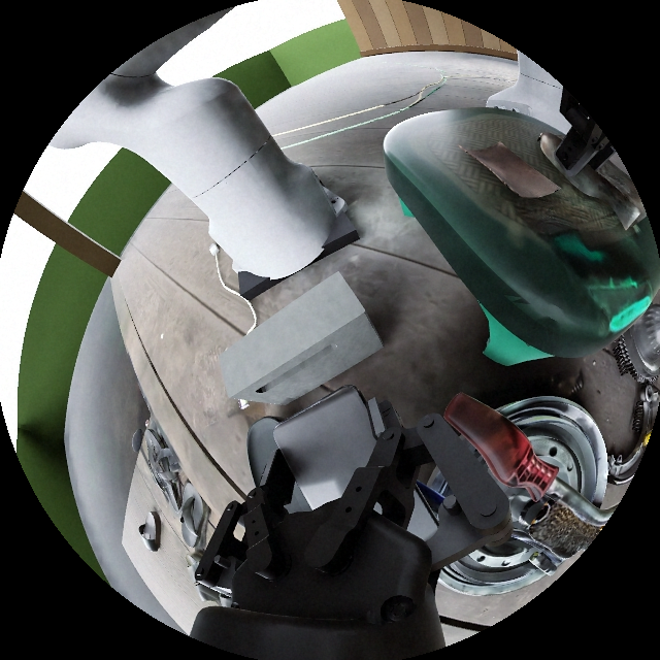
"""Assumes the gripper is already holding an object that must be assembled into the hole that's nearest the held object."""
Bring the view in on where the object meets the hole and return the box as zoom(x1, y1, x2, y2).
zoom(140, 280, 380, 520)
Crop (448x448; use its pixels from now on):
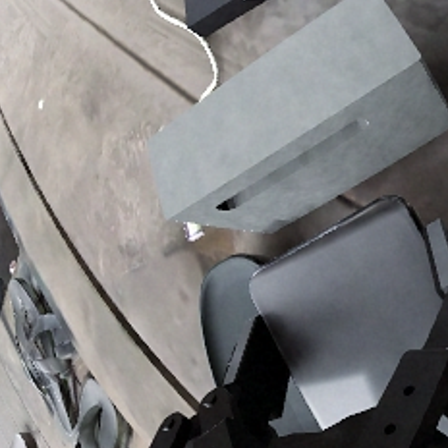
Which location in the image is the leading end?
x=316, y=235
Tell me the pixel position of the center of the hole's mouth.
x=288, y=169
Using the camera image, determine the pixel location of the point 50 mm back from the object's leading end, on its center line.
x=382, y=355
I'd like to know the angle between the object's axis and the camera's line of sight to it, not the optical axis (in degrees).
80°
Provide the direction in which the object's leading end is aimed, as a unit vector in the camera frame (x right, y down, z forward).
[-0.47, -0.78, 0.41]
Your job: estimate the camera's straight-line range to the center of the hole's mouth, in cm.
17.8 cm
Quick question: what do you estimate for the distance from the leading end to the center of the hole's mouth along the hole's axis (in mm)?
31.7 mm
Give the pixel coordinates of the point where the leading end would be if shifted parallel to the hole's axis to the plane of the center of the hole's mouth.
x=285, y=162
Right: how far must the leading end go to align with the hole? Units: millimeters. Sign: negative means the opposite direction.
0.2
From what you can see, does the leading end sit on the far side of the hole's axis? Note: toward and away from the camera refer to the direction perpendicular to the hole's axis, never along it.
No
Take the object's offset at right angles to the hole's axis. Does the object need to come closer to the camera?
No.
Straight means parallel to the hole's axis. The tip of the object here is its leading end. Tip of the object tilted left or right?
Left
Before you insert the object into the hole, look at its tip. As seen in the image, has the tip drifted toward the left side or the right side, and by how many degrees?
The left side, 3 degrees
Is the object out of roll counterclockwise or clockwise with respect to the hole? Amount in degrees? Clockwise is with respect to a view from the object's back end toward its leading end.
0°
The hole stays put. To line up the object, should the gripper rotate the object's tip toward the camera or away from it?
Rotate the tip 3° away from the camera.
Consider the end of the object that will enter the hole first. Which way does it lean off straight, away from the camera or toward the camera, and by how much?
Toward the camera, 3°
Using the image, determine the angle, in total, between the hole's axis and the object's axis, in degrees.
4°
